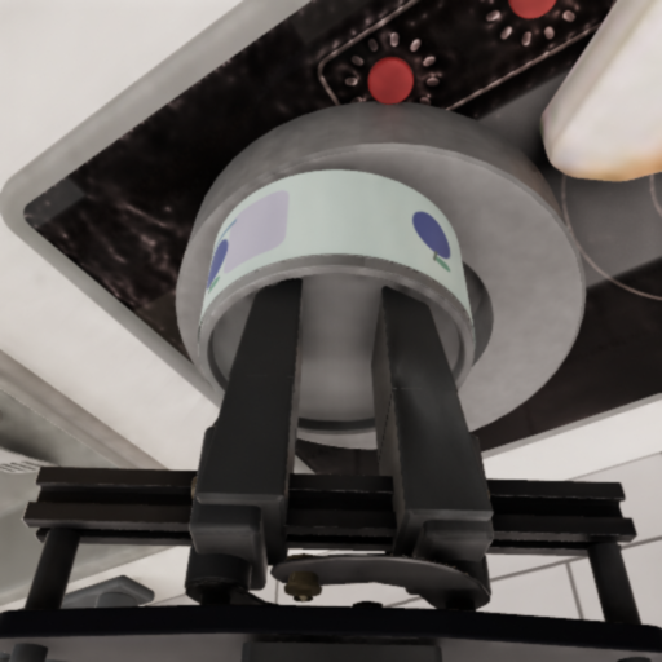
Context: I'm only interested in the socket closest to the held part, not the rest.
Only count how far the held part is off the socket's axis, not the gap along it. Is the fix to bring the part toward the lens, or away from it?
Away from the lens, 26 mm.
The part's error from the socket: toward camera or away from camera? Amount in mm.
Toward camera, 26 mm.
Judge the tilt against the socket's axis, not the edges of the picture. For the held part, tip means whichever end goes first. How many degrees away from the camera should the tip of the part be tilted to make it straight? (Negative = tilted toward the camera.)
7°
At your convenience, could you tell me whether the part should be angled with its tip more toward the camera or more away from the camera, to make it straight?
Away
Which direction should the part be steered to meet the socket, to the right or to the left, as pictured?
It should be steered to the right.
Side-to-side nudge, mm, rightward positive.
11 mm
